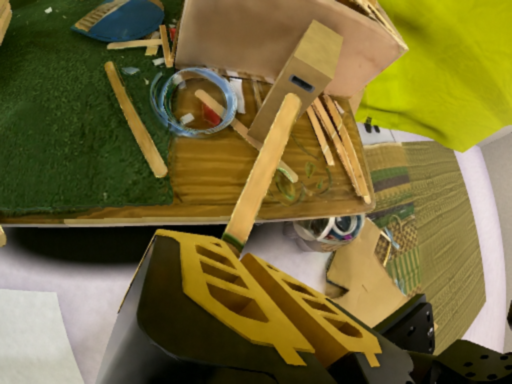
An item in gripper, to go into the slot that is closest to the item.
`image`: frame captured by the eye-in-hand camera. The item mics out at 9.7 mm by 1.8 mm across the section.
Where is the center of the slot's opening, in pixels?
(301, 83)
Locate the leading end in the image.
(296, 95)
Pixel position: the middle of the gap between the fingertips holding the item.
(228, 254)
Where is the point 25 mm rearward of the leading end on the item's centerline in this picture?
(280, 132)
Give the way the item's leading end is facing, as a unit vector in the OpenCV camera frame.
[0.37, -0.88, 0.31]
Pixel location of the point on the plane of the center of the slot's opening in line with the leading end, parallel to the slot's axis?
(303, 78)
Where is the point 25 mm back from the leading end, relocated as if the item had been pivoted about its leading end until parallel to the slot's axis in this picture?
(281, 129)
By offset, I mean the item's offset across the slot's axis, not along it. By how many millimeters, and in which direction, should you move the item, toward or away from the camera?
4 mm away from the camera
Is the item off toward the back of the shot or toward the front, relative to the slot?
Toward the front
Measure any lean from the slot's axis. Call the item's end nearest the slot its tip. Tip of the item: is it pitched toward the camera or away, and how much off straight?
Toward, 6°
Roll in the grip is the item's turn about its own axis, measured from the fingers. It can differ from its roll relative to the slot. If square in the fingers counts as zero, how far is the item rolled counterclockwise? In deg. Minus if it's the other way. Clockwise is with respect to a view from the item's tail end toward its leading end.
2
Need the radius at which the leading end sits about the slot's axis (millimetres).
4
